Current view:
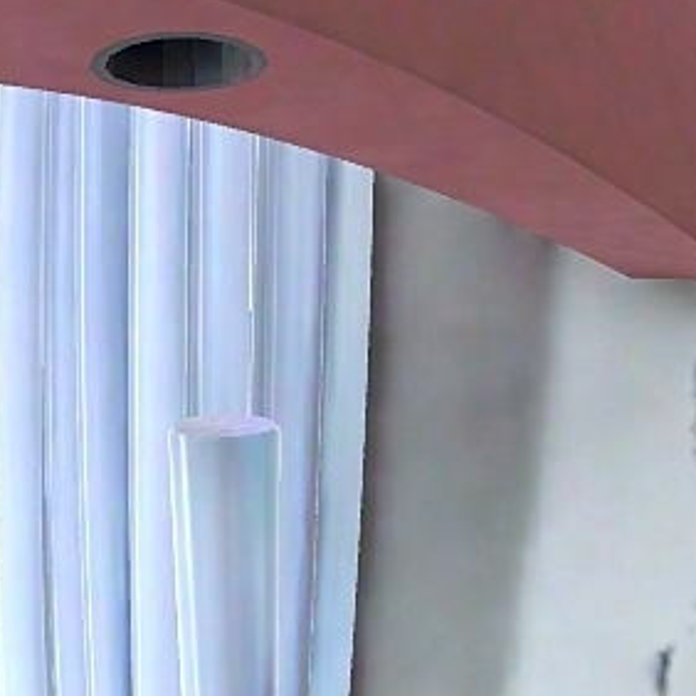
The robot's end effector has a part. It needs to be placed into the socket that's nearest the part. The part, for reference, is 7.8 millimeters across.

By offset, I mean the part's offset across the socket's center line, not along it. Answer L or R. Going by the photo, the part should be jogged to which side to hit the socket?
L
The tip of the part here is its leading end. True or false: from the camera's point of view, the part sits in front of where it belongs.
False
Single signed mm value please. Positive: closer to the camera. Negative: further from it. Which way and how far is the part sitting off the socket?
-7
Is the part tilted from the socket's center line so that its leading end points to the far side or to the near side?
Near side
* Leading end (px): (224, 424)
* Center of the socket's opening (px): (179, 64)
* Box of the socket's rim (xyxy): [105, 37, 252, 88]
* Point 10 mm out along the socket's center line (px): (181, 202)
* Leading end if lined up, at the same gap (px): (185, 423)
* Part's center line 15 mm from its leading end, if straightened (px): (227, 628)
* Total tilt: 15 degrees
